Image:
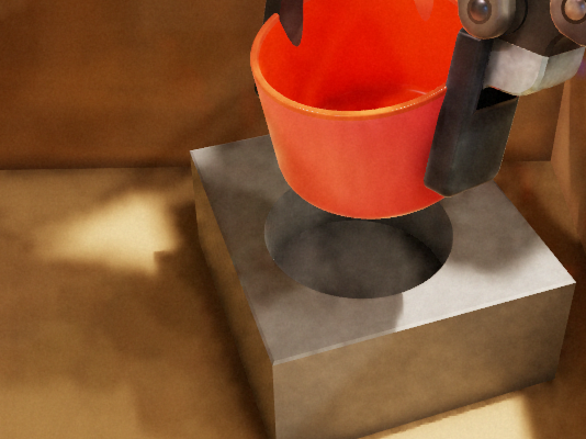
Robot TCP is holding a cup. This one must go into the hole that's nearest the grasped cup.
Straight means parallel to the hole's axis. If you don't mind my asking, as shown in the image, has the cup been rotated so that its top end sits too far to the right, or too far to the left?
Its top end sits 8° too far to the left.

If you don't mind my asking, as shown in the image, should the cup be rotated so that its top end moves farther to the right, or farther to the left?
Its top end should move 8° farther to the right.

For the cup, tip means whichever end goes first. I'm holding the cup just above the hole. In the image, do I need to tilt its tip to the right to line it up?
No

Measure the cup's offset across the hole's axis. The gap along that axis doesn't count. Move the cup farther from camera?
Yes

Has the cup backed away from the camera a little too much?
No

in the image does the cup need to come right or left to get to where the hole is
left

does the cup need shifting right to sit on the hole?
no

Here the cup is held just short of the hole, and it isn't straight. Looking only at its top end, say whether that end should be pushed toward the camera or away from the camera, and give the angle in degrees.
Away from the camera, 6°

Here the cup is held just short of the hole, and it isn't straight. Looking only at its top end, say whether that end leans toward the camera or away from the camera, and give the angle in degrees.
Toward the camera, 6°
